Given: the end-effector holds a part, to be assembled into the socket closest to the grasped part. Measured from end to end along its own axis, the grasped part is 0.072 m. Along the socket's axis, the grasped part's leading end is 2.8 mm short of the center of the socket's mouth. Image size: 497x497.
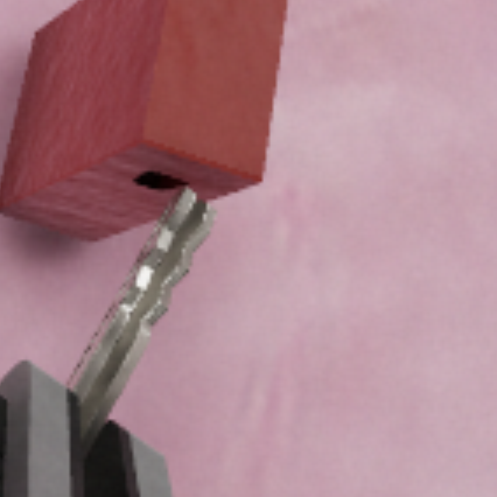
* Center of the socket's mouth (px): (158, 181)
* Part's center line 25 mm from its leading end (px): (91, 383)
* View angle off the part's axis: 75°
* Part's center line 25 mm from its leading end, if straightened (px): (161, 412)
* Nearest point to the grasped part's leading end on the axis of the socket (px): (154, 203)
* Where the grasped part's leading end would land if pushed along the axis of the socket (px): (199, 174)

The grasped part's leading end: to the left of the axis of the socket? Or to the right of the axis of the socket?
Right

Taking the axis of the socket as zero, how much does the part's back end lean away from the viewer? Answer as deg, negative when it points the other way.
0

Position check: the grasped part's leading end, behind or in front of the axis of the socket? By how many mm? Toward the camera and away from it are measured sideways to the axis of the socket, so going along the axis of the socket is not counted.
In front, 6.5 mm

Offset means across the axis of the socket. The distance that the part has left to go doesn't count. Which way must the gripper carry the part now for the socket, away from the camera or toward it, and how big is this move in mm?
Away from the camera, 6.5 mm.
